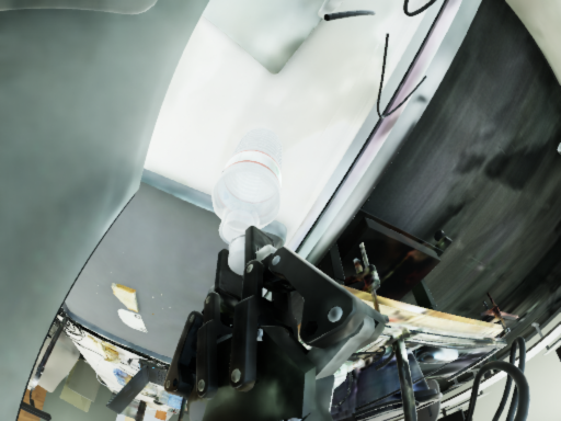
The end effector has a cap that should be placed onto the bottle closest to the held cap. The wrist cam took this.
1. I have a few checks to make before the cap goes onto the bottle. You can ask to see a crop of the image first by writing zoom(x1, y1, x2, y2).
zoom(190, 180, 300, 290)
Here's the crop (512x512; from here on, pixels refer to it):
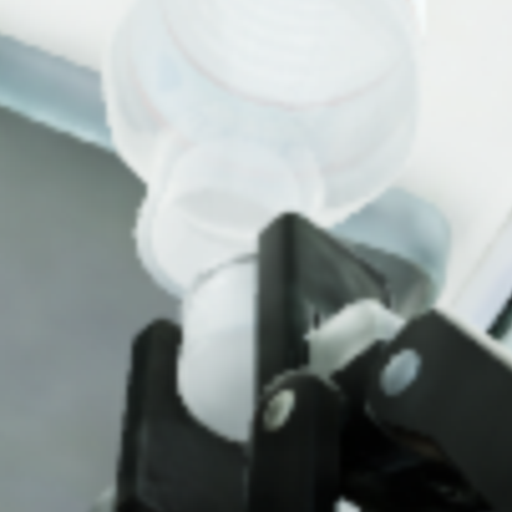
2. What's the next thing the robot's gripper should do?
Swing the cap's tail end 4 deg left and 3 deg away from the camera, pivoting on its leading end. Shift the cap 9.6 mm left and 8.6 mm towards the camera. Then slide it straight on.
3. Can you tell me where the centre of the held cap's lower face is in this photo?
(268, 316)
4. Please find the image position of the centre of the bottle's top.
(220, 246)
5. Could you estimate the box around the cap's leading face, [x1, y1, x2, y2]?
[182, 247, 355, 380]
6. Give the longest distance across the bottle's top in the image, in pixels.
143
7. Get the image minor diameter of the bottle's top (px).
110
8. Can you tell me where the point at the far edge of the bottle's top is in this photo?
(210, 299)
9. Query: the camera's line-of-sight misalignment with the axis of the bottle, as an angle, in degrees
40
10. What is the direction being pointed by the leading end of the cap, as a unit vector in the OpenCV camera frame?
[-0.06, -0.52, 0.85]
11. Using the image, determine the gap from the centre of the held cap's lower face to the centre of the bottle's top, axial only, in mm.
3.8
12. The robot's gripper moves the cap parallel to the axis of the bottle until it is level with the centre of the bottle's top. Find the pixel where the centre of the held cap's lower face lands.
(271, 300)
